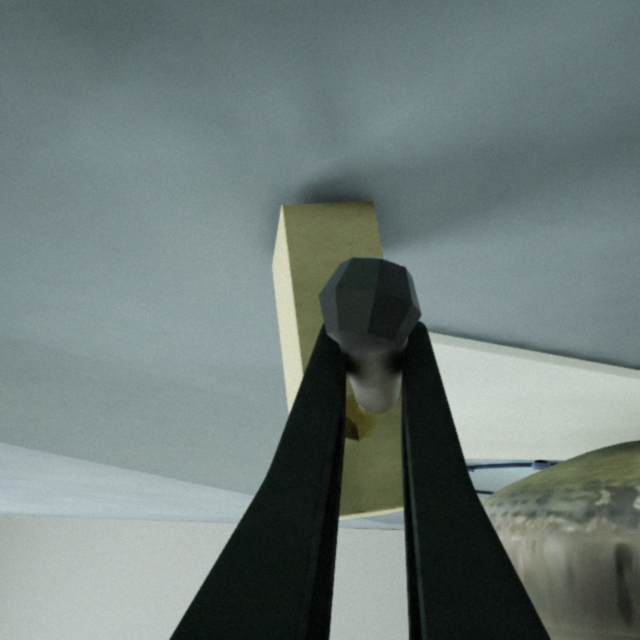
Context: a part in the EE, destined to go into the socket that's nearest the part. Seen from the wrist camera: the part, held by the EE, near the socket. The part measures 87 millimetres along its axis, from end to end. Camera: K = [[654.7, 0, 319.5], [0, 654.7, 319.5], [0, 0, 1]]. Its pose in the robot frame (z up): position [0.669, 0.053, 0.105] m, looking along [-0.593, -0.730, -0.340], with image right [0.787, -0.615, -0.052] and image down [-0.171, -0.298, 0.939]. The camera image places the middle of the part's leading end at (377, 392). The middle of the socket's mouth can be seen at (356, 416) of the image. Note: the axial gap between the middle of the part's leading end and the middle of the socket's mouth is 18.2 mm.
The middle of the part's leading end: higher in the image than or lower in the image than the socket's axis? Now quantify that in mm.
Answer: 3 mm higher

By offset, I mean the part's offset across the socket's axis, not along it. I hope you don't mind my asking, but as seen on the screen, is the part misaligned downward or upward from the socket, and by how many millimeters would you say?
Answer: Upward, 3 mm

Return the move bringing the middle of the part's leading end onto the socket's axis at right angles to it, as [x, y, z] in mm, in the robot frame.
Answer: [-1.2, 1.3, 2.8]

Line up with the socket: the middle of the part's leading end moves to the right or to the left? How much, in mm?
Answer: 2 mm left

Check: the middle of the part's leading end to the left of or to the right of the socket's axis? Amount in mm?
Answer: 2 mm right

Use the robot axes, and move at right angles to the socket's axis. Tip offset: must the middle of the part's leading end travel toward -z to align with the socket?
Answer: no

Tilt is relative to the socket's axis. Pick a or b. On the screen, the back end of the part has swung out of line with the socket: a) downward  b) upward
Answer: a

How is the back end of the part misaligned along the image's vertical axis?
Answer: Tilted down

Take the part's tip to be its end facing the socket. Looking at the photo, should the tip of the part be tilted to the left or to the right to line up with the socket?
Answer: To the left.

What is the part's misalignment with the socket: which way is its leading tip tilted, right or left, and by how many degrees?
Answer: Right, 13 degrees

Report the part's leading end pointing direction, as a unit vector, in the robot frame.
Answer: [-0.54, -0.84, -0.10]
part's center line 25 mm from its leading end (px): (375, 375)
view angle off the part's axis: 8°
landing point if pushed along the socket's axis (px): (362, 407)
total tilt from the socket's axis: 14°
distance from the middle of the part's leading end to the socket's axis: 3 mm
